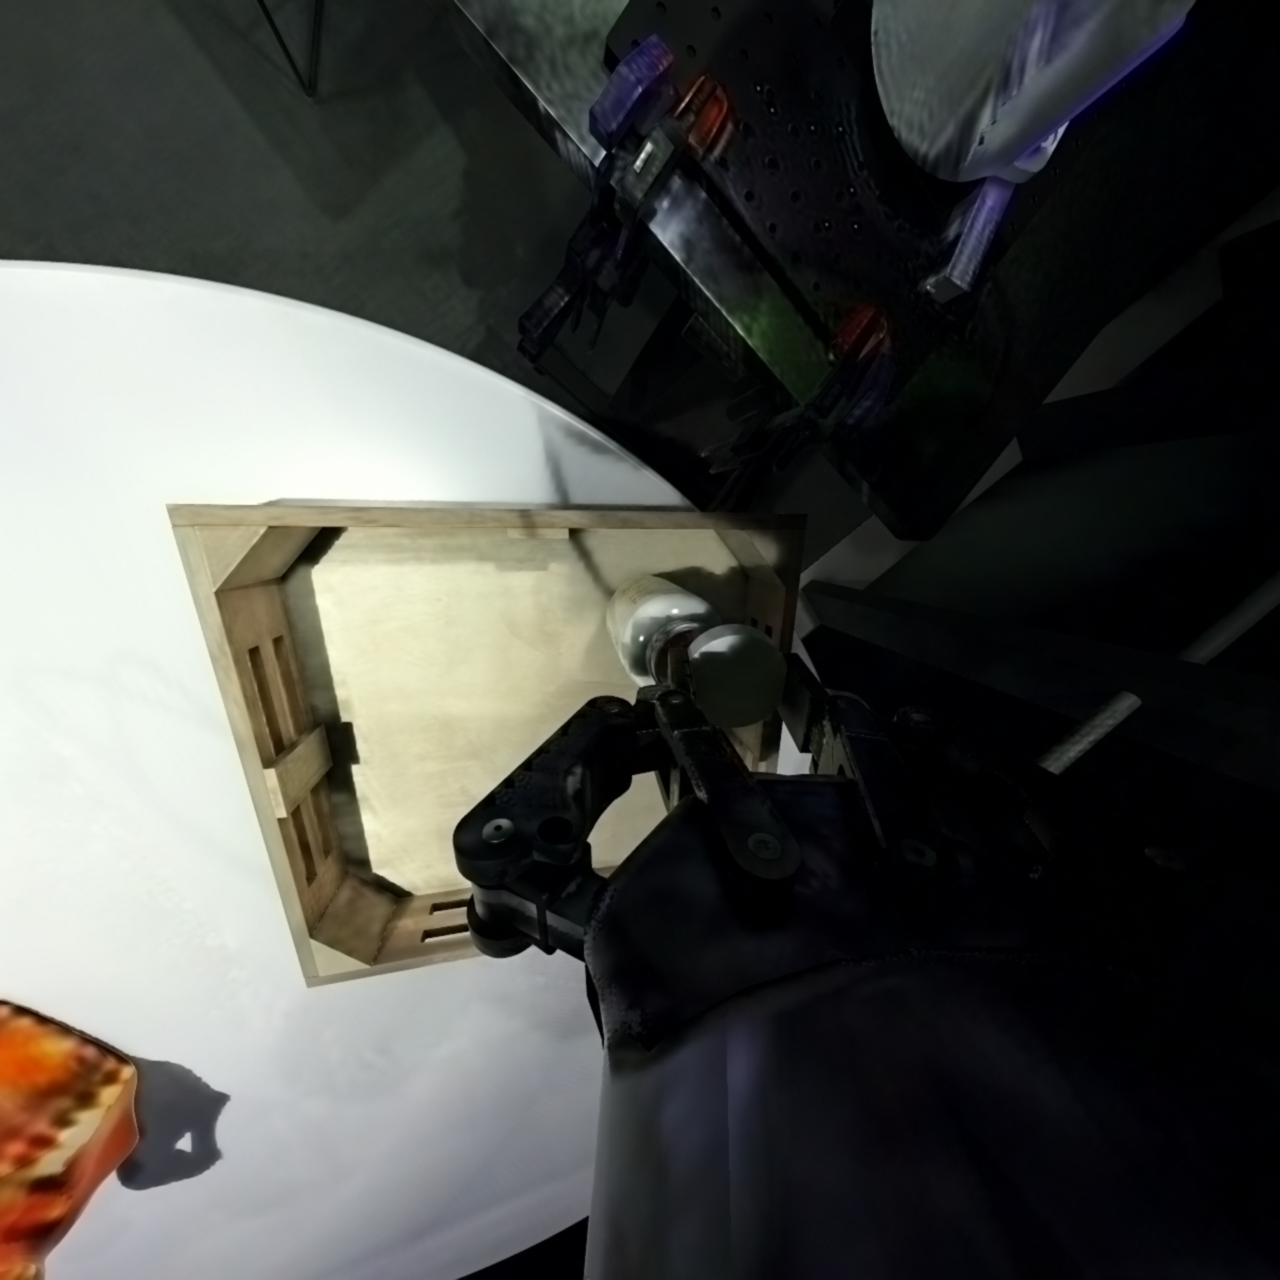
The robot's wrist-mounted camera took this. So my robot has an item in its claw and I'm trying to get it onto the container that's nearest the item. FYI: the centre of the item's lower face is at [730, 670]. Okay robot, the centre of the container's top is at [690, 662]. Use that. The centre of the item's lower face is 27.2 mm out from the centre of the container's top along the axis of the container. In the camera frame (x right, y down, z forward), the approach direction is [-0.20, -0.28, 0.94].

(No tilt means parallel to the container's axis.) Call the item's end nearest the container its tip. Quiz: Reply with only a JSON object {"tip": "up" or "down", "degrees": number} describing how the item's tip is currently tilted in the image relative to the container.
{"tip": "up", "degrees": 5}
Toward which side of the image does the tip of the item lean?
Right
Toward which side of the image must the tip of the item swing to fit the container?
Left
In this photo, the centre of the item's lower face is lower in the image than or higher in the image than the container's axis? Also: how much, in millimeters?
5.6 mm higher
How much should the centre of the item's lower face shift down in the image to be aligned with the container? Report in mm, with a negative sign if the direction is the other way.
5.6
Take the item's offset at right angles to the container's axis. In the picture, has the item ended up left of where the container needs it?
No
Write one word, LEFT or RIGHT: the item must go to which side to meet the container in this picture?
LEFT
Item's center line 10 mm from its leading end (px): [735, 682]
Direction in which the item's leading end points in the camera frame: [0.03, -0.37, 0.93]
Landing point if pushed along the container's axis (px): [706, 650]
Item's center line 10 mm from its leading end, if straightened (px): [741, 679]
